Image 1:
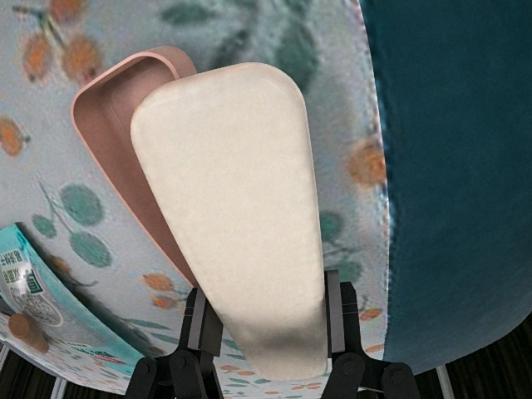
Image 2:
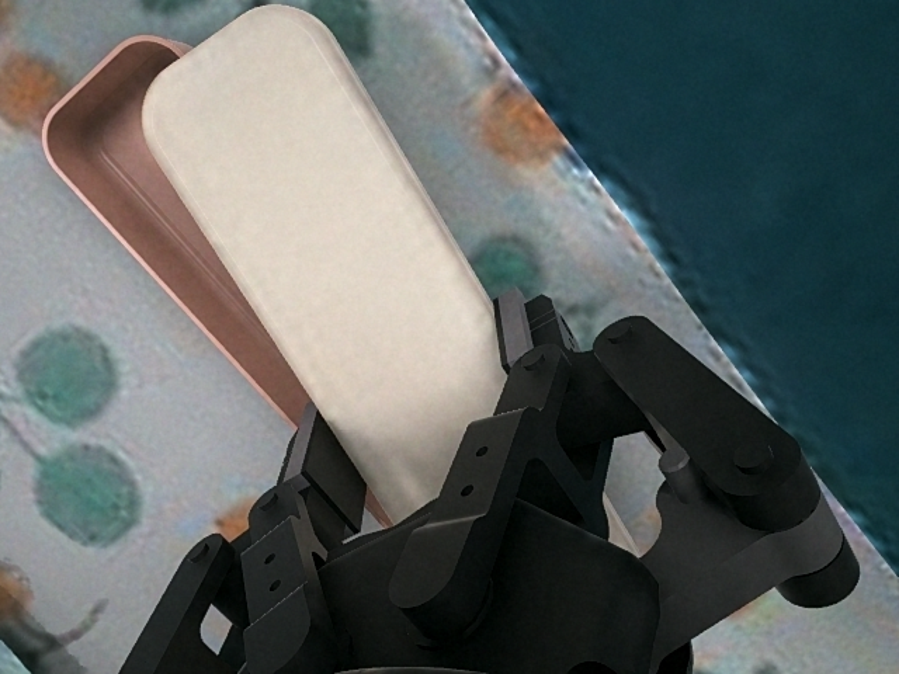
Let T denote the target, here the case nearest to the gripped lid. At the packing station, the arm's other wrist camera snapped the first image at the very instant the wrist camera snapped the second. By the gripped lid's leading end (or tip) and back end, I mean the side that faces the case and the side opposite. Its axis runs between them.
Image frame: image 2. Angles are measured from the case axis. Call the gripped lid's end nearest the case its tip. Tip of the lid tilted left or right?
Right
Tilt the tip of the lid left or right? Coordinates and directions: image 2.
Left
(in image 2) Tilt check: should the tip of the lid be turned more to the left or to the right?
left
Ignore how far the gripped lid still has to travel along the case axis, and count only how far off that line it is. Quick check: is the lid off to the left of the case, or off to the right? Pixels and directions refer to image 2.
It's off to the right.
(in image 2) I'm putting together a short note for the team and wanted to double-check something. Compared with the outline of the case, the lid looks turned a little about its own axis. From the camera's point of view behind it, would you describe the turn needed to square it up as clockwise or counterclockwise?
Counterclockwise
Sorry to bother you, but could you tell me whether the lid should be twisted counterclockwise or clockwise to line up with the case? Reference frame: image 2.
Counterclockwise
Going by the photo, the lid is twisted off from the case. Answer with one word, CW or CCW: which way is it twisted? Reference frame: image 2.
CW
